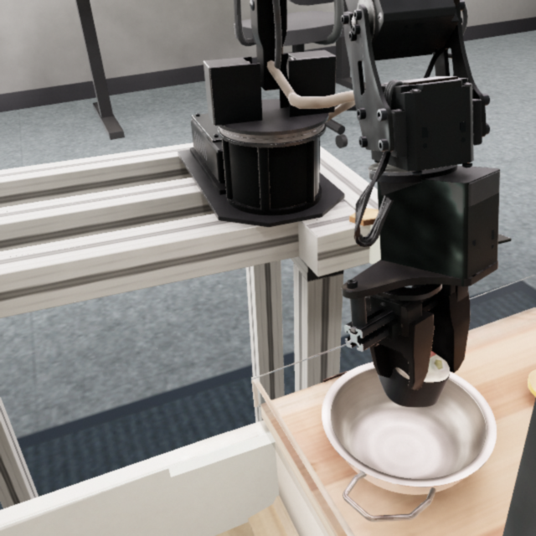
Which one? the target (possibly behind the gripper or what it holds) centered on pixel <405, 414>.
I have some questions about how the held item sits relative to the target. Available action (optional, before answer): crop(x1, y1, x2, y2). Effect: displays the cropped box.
crop(206, 206, 536, 536)
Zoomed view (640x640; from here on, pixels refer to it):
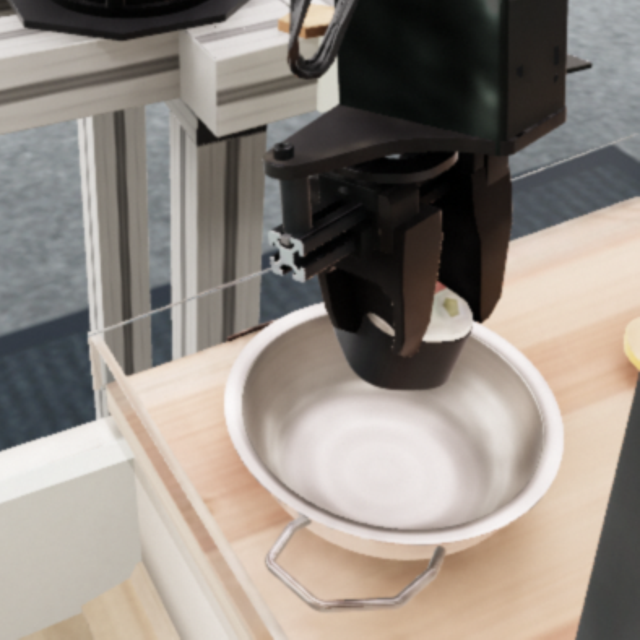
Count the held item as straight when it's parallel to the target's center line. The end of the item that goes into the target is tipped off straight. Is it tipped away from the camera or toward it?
away
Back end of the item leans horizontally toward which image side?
Right
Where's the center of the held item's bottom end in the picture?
(390, 346)
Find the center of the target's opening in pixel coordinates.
(387, 405)
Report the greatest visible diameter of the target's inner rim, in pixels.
307 px
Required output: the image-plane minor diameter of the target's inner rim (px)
214 px
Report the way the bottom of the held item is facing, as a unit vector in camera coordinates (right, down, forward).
[-0.12, 0.80, 0.59]
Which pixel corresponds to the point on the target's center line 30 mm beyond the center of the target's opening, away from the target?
(394, 327)
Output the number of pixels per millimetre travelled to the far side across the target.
2.5
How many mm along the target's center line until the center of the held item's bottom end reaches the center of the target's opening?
23 mm
